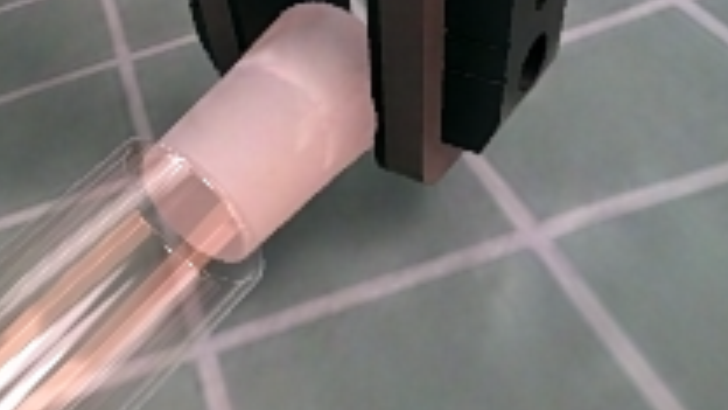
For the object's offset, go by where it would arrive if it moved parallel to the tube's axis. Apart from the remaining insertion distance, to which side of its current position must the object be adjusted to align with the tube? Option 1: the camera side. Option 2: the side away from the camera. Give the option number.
1
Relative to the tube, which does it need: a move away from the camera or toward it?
toward
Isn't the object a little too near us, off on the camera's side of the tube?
No
